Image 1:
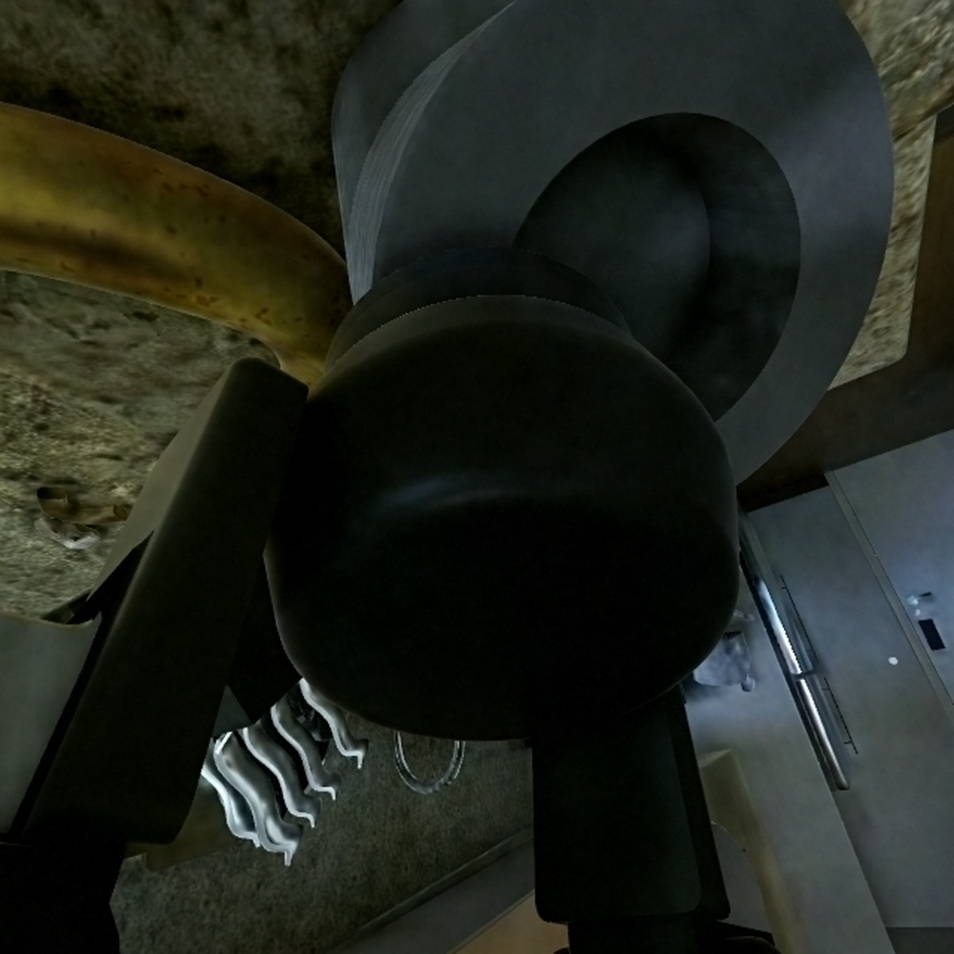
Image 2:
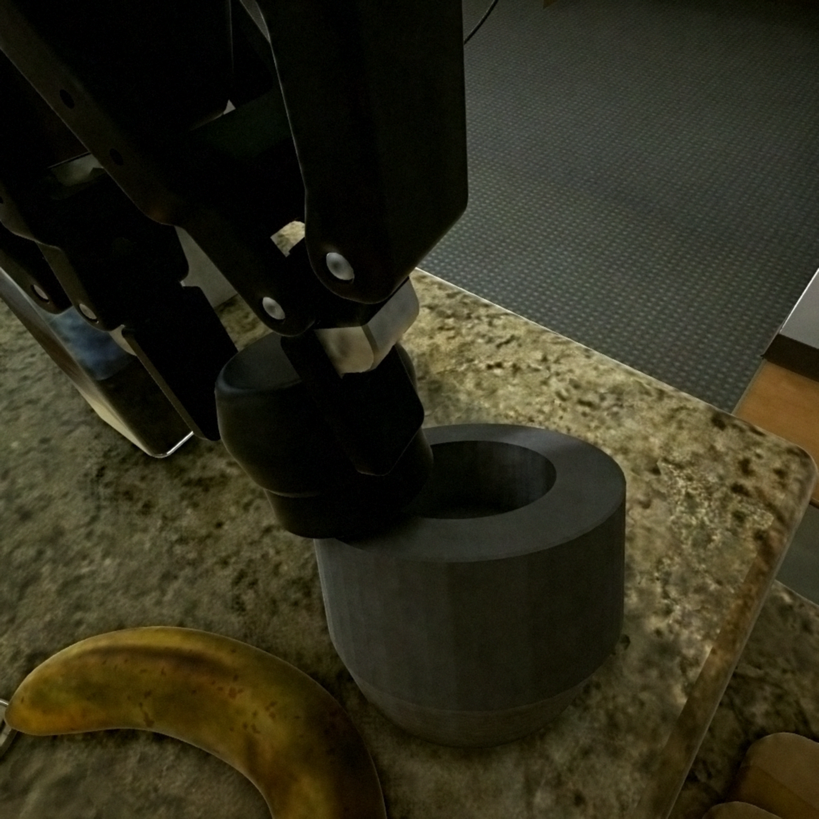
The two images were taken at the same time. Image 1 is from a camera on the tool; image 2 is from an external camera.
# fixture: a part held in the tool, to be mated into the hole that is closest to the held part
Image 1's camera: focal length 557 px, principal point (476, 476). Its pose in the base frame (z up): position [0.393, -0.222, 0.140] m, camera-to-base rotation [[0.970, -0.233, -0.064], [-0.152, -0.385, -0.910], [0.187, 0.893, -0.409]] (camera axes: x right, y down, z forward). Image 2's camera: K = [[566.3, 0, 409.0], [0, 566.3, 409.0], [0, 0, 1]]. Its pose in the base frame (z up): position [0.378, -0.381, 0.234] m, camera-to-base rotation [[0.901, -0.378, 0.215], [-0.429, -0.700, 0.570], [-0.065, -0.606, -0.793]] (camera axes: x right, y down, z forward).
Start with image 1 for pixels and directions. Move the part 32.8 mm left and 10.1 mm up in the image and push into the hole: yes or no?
No. That move goes the wrong way. Swing the part's rear end 12° right and 12° up in the image, pivoting on its leading end. Move the part 32.8 mm right and 10.1 mm up in the image. Then push it straight in.
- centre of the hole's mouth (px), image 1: (654, 312)
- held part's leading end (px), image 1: (482, 404)
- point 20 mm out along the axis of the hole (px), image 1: (732, 344)
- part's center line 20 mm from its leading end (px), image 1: (493, 493)
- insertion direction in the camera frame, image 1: [-0.27, -0.48, 0.84]
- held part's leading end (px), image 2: (353, 478)
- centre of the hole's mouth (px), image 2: (461, 474)
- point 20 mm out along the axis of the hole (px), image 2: (457, 412)
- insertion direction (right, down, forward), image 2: [0.10, 0.95, 0.30]
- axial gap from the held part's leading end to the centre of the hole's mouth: 7.6 mm
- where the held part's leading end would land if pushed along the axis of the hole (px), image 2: (356, 502)
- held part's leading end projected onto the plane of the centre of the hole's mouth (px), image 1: (469, 387)

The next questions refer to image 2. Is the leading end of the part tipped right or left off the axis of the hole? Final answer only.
right
